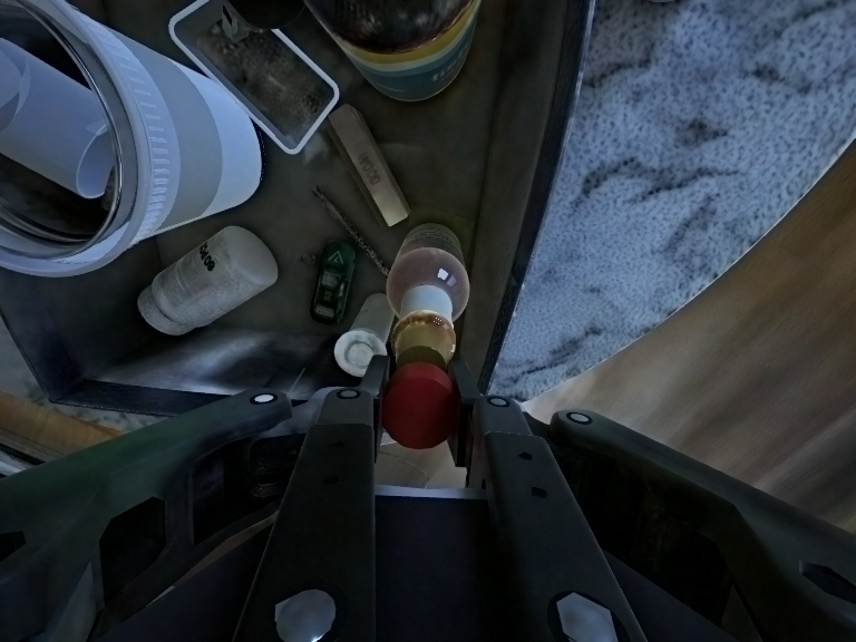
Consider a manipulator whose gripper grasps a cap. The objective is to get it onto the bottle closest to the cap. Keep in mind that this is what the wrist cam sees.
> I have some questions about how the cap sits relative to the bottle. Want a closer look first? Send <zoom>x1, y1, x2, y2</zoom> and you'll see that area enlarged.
<zoom>340, 320, 470, 450</zoom>
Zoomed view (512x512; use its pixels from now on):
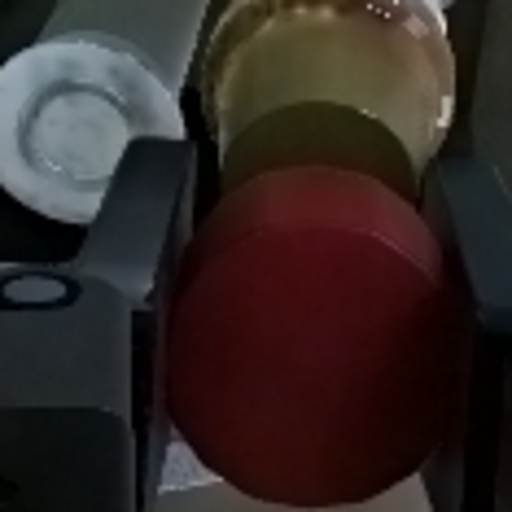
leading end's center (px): (313, 293)
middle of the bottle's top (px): (317, 188)
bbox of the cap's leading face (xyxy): [179, 163, 446, 418]
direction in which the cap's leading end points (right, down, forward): [-0.03, -0.20, 0.98]
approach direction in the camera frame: [0.03, -0.41, 0.91]
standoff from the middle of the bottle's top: 7.9 mm
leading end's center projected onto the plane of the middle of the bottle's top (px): (317, 242)
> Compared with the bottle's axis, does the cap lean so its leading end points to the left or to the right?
left
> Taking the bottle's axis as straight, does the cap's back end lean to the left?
no
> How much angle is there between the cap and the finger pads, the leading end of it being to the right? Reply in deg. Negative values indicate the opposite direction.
1
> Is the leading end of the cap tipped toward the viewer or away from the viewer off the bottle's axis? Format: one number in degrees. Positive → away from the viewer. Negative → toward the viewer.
13
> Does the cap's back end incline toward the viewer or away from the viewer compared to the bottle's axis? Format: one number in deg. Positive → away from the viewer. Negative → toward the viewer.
-13
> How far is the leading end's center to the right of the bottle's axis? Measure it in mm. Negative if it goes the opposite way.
0.5
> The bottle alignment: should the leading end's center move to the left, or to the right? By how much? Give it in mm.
0.5 mm left
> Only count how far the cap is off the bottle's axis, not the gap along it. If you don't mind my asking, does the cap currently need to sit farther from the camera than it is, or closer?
closer
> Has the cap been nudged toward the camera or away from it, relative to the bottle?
Away from it
